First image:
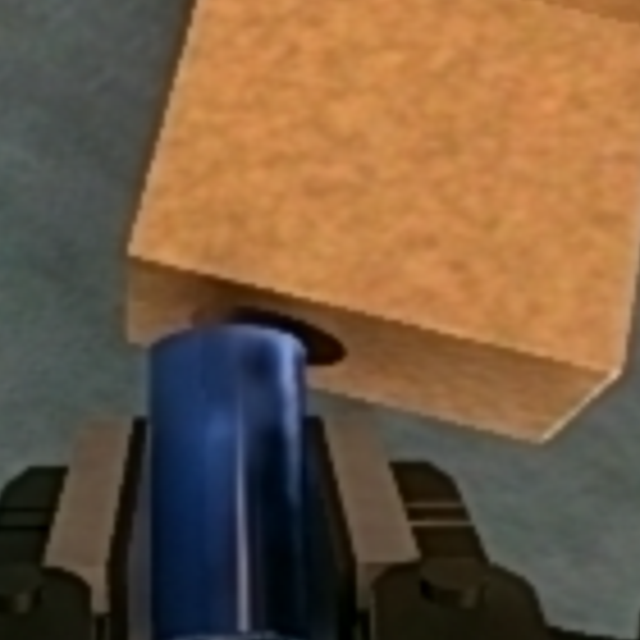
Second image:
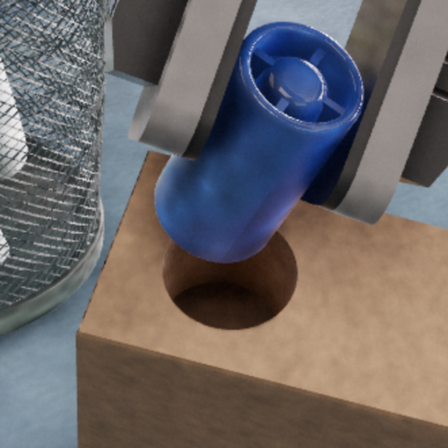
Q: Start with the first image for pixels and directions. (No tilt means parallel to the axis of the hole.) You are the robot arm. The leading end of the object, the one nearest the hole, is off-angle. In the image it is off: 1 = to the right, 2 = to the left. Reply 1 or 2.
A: 2
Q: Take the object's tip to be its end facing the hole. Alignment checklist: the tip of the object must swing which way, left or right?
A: right
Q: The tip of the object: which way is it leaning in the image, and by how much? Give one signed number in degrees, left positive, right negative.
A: 15°
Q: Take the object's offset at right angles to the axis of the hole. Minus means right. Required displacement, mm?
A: -4.0 mm
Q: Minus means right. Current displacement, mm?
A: 4.0 mm
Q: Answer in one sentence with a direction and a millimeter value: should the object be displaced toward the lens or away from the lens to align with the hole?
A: It should be displaced 5.8 mm away from the lens.
